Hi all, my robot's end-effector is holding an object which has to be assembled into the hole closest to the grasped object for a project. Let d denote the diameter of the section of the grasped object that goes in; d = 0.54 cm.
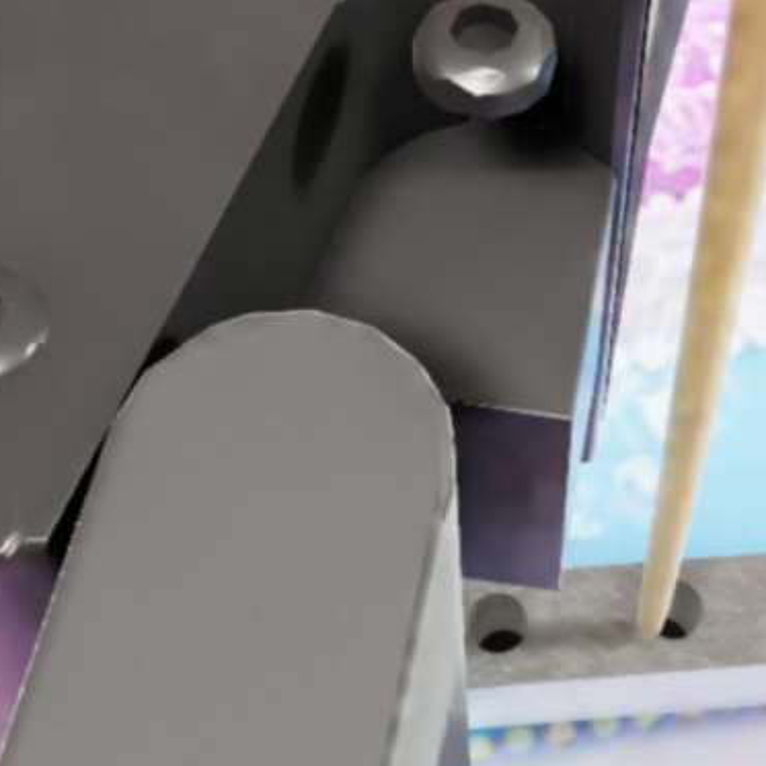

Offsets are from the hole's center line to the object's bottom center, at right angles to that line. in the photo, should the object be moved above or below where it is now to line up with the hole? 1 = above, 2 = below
1

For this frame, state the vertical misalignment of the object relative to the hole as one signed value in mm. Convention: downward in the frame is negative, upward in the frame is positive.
-3.7 mm

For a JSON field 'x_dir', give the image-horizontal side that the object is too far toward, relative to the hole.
left

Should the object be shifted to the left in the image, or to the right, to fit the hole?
It should be shifted to the right.

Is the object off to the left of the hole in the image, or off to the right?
It's off to the left.

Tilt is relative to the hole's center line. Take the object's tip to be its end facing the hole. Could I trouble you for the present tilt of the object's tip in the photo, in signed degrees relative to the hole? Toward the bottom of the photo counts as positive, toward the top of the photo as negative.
+7.2°
